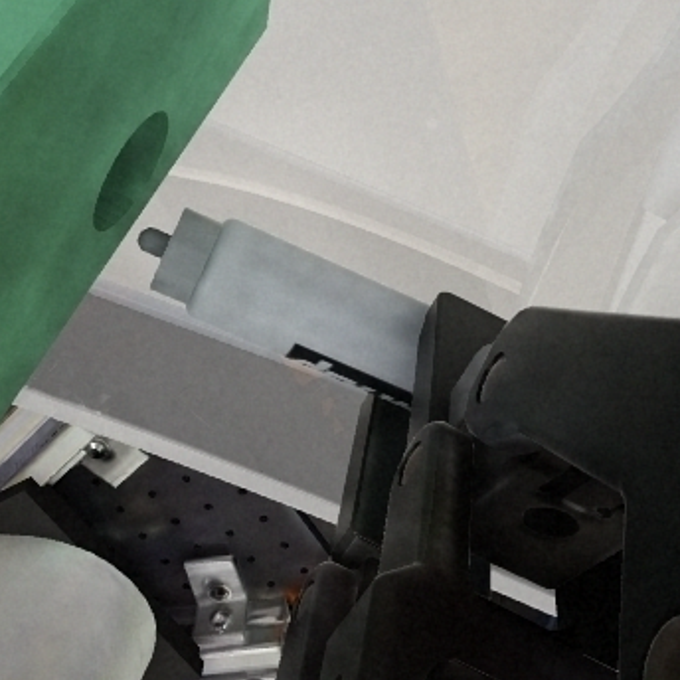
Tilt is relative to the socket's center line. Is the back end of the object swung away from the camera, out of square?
Yes
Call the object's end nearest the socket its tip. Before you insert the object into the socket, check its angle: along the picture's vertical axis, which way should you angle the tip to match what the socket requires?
Up
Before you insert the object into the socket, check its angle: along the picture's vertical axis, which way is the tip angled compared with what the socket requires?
Down
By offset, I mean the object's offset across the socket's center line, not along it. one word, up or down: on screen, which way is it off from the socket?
down
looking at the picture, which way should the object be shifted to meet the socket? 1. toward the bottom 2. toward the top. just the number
2
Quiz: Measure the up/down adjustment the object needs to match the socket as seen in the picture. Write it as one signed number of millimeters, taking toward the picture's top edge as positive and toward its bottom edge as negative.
+8.1 mm
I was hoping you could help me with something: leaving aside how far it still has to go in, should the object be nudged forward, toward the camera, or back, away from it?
forward
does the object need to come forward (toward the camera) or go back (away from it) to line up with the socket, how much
forward, 8.2 mm
